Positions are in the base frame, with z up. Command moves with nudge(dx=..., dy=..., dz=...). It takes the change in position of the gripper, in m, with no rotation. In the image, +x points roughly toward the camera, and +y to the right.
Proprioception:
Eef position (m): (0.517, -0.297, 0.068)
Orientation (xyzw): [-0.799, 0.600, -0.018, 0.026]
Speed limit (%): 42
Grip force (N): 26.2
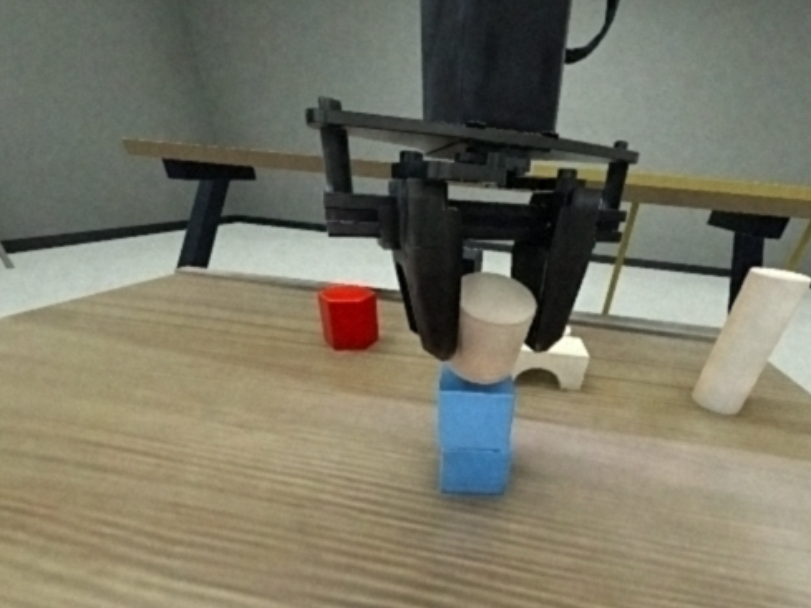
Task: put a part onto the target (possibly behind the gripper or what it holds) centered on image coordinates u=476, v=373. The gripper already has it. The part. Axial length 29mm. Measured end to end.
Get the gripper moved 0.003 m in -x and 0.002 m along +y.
nudge(dx=-0.003, dy=0.002, dz=0.000)
